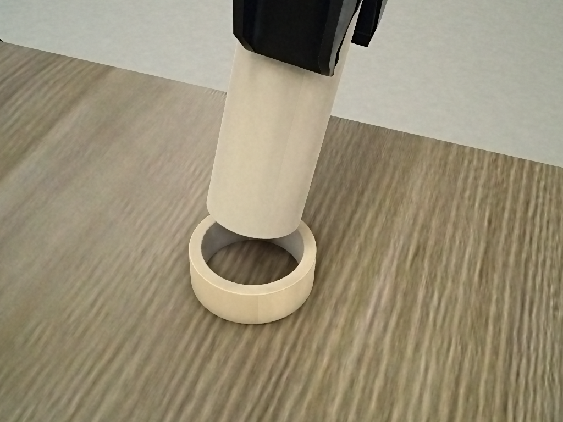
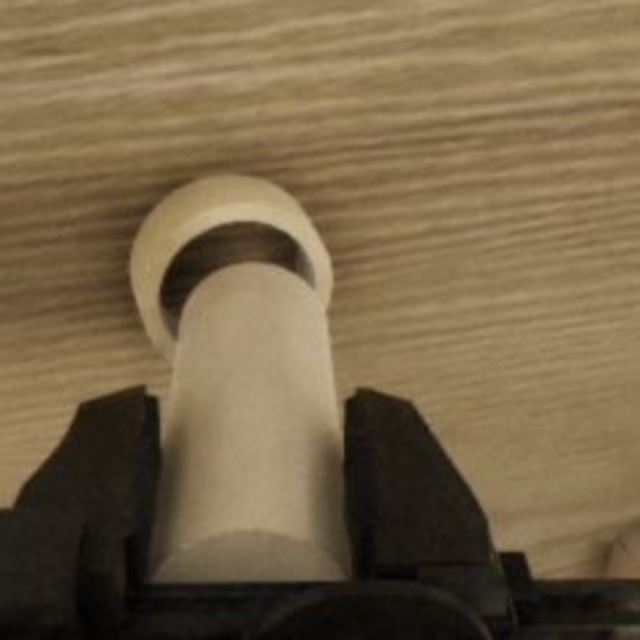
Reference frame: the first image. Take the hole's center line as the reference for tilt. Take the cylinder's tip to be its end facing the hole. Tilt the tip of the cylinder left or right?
Right

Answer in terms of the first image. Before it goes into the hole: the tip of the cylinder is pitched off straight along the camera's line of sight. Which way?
Toward the lens
